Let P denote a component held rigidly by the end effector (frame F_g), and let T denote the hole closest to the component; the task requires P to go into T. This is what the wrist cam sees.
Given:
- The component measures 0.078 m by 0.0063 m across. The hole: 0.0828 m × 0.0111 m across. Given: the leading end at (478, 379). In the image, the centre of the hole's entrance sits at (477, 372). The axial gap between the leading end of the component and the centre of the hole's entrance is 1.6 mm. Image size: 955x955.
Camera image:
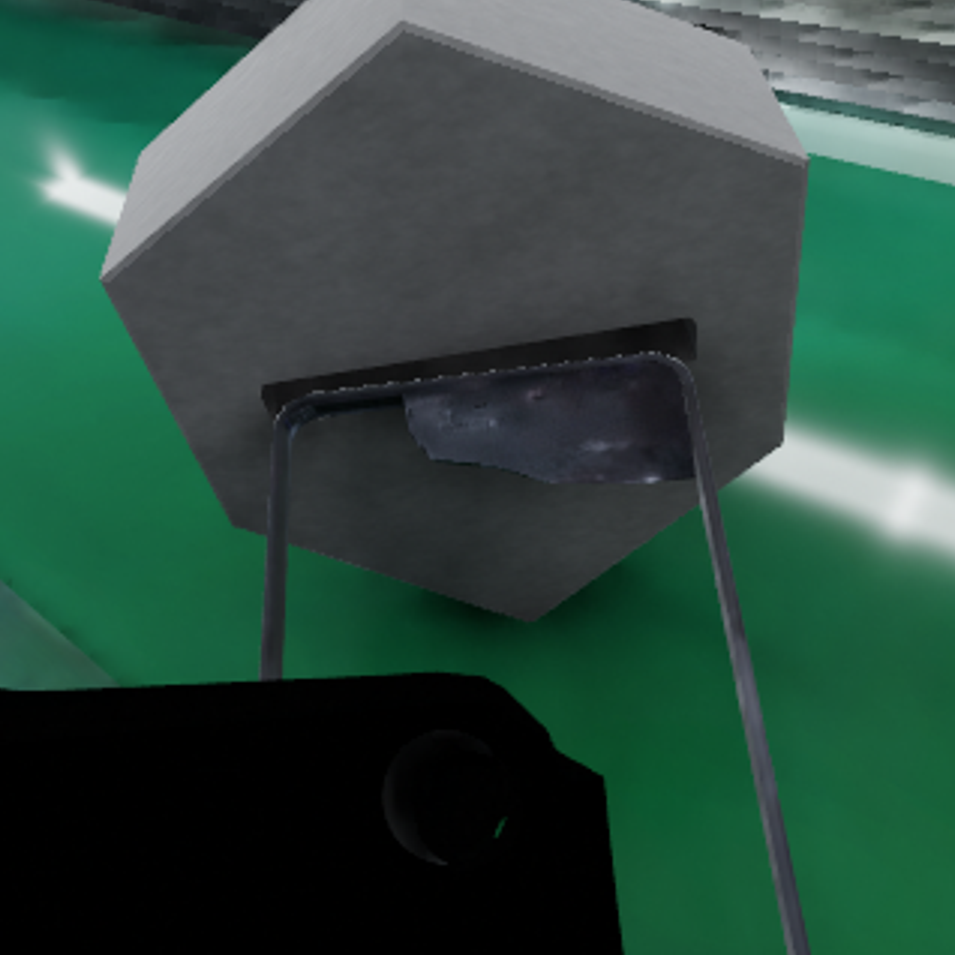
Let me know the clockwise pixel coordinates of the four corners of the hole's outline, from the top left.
(256, 385), (696, 316), (696, 360), (273, 425)
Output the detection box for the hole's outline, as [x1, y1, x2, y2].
[256, 316, 696, 425]
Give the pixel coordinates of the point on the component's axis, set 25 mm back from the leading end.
(487, 498)
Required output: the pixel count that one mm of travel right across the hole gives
5.3
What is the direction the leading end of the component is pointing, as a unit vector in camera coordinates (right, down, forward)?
[-0.06, -0.85, 0.52]
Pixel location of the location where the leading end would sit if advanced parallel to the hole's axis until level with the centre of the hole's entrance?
(478, 374)
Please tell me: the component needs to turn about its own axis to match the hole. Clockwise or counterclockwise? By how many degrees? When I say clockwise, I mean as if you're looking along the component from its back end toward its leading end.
1° counterclockwise
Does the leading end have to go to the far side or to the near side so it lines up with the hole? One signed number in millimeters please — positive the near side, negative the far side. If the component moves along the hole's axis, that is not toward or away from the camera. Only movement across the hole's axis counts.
0
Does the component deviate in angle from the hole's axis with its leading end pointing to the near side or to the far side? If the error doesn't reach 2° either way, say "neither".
near side
